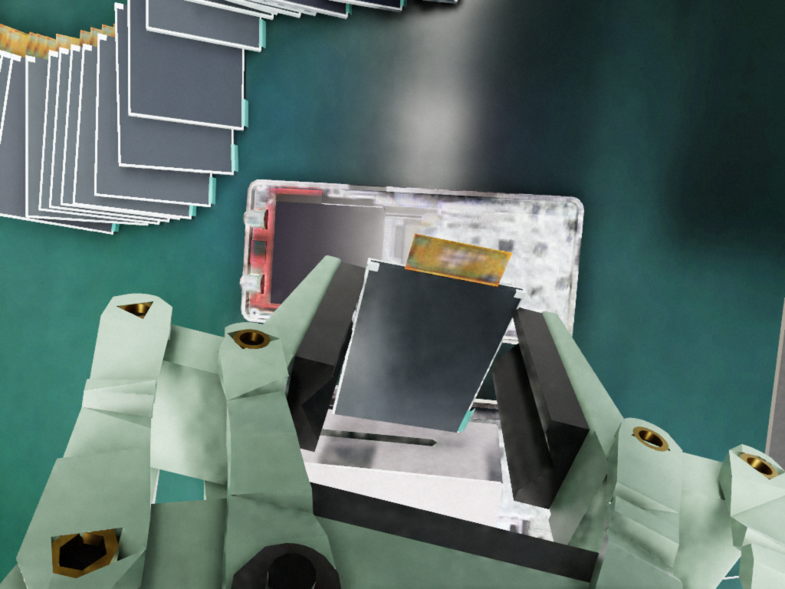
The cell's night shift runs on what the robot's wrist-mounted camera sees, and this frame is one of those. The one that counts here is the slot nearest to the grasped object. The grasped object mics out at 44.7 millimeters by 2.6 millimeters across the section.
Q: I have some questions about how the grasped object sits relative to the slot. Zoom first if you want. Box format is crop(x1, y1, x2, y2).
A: crop(210, 90, 660, 540)
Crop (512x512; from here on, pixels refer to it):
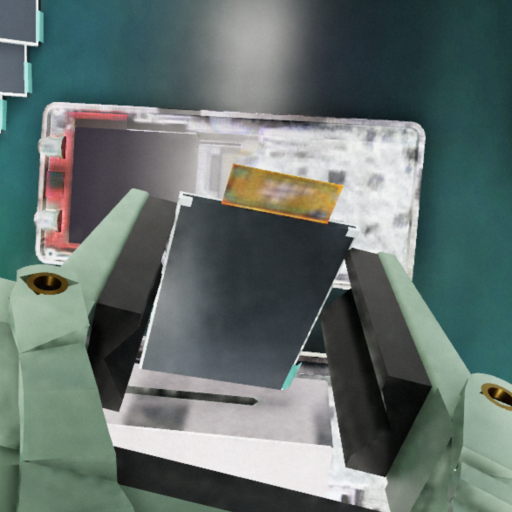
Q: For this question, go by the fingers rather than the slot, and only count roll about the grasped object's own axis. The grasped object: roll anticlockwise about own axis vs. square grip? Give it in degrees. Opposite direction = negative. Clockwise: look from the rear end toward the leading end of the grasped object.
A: +7.2
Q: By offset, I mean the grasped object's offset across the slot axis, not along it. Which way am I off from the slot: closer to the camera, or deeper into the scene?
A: Closer to the camera.
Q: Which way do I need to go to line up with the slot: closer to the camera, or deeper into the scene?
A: Deeper into the scene.
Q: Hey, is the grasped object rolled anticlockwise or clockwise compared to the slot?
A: anticlockwise
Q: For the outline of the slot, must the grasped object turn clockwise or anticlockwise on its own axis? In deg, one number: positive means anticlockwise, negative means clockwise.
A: -7.4
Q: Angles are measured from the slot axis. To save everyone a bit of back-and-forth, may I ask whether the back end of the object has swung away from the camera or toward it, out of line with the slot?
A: Toward
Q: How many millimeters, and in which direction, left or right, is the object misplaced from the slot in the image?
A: 9 mm, right
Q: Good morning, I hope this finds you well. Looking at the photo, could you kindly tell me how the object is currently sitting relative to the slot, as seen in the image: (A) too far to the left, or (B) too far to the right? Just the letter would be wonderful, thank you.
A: B
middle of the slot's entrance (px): (184, 394)
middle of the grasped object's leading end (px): (215, 378)
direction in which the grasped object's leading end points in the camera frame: [-0.21, 0.78, 0.60]
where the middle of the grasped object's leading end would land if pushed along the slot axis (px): (214, 405)
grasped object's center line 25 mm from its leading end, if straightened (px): (216, 308)
